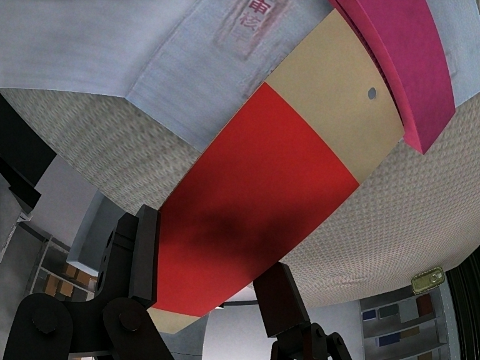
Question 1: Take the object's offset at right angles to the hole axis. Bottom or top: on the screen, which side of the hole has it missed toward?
bottom
